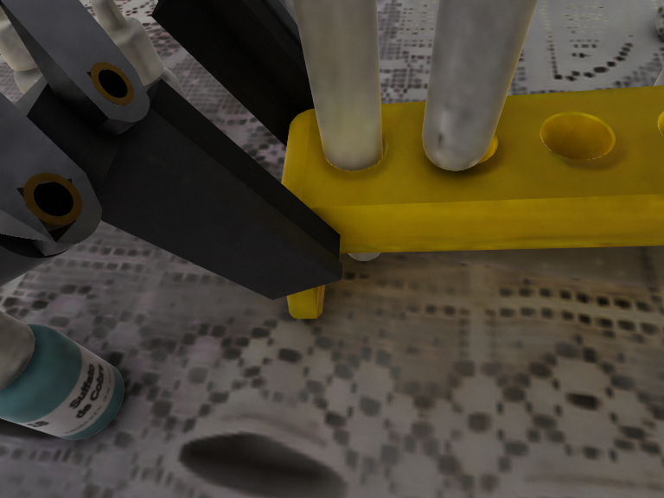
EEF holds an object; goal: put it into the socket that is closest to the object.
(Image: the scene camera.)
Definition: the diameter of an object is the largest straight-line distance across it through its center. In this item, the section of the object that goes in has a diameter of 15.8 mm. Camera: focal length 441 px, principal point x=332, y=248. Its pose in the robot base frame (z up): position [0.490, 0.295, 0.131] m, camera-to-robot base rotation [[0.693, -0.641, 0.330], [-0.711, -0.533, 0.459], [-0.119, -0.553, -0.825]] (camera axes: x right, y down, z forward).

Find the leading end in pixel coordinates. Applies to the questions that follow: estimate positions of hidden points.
x=452, y=154
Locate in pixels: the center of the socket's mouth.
x=462, y=141
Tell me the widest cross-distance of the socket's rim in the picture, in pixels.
66
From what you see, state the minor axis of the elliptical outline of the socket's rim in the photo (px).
44
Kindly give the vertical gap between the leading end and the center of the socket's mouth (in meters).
0.0013
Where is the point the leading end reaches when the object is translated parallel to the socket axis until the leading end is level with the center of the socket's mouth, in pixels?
x=451, y=158
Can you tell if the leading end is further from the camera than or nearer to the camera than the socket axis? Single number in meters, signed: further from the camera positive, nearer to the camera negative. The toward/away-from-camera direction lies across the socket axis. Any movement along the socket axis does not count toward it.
-0.0063
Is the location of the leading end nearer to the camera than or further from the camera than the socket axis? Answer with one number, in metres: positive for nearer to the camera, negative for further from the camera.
0.0063
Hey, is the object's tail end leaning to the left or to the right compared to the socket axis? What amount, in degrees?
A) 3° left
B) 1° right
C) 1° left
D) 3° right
D
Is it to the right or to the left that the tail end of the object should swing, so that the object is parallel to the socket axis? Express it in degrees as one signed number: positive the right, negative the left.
-3
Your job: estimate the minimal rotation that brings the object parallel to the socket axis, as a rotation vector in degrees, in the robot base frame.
[-3, -1, 0]
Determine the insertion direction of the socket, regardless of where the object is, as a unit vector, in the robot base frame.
[0.00, 0.00, -1.00]
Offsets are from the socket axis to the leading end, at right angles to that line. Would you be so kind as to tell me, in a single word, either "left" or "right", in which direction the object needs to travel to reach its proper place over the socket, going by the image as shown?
right
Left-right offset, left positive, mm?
1.9 mm
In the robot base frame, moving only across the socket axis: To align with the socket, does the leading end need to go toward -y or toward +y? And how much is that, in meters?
0.0014 m +y
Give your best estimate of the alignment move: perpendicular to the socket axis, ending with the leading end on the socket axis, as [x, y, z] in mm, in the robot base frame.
[6.5, 1.4, 0.0]
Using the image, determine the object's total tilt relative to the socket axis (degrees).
3
